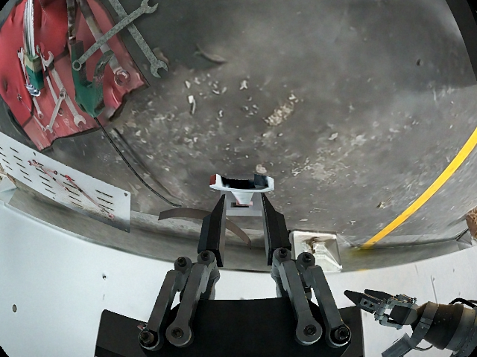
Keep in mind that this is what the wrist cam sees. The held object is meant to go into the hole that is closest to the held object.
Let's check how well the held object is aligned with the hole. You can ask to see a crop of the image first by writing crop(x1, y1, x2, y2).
crop(190, 140, 290, 240)
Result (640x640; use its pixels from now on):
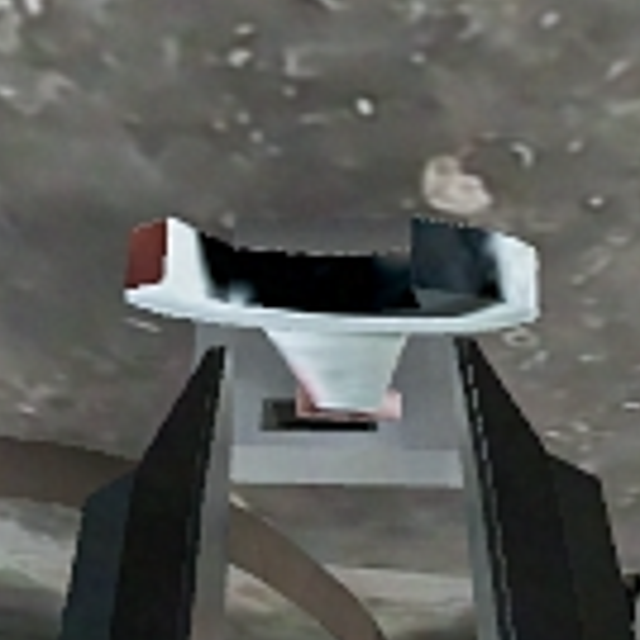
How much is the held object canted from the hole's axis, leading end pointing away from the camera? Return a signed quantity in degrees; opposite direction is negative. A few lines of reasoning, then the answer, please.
If it were straight, the held object would be seen about 16° from end-on
It's seen about 3° from end-on
Its tail end leans 16 - 3 = 13° closer to the camera, so its leading end points farther from the camera
Final answer: 13
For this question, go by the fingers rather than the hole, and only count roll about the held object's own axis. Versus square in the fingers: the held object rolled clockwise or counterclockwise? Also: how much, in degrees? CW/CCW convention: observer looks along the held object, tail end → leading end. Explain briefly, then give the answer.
Across its leading end, its midline runs from (325, 404) to (372, 406)
Square in the fingers, that would run from (325, 406) to (372, 405)
So it's rolled about 5° clockwise
Final answer: Clockwise, 5°
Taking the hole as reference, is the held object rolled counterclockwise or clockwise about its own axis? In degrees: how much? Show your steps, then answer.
Across its leading end, its midline runs from (325, 404) to (372, 406)
Matched to the hole, that would run from (325, 405) to (372, 406)
So it's rolled about 1° clockwise
Final answer: Clockwise, 1°
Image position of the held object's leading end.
(348, 405)
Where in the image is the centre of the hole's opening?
(319, 416)
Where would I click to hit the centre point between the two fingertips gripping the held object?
(341, 356)
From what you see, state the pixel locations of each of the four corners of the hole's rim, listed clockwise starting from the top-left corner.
(270, 401), (370, 403), (369, 430), (268, 428)
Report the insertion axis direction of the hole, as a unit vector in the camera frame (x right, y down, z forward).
[0.08, 0.38, 0.92]
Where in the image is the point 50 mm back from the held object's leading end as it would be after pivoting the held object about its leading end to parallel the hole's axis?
(334, 340)
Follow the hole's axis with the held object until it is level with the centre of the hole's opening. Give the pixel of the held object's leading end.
(350, 410)
